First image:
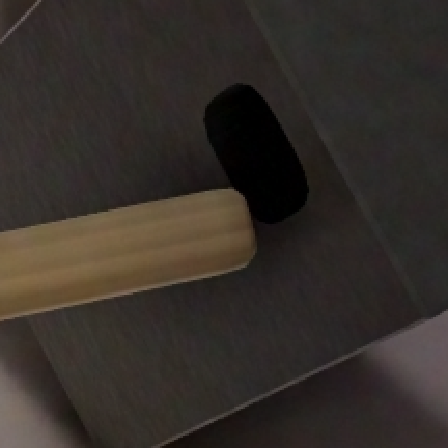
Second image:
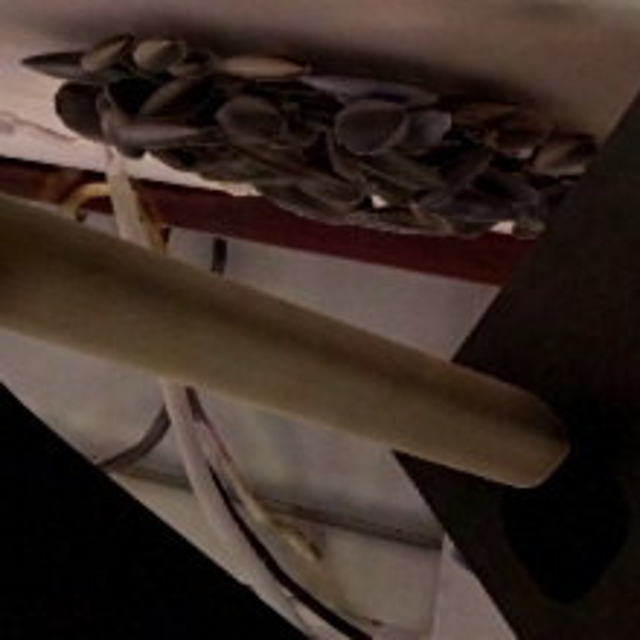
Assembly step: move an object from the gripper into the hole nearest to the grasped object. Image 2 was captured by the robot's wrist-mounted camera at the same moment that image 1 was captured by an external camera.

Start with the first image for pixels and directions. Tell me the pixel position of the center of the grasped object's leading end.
[248, 225]
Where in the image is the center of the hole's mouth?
[254, 154]
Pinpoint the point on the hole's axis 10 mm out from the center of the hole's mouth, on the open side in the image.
[161, 202]
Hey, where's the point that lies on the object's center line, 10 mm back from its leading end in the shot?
[135, 249]
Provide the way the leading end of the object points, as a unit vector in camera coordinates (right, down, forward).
[0.96, -0.18, 0.20]
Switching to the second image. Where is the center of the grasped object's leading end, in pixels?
[531, 441]
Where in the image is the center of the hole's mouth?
[563, 515]
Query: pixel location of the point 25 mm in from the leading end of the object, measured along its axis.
[409, 400]
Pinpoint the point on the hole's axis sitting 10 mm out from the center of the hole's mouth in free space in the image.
[477, 496]
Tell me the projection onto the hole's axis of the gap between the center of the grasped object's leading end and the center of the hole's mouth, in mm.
2.2
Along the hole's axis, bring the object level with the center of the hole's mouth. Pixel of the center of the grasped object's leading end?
[550, 446]
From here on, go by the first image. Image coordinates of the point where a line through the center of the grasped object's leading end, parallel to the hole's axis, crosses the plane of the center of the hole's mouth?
[269, 215]
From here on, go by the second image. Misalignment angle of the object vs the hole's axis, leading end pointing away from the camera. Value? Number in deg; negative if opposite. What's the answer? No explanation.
+21
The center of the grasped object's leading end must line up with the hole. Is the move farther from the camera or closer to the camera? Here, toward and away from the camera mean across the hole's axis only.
Closer
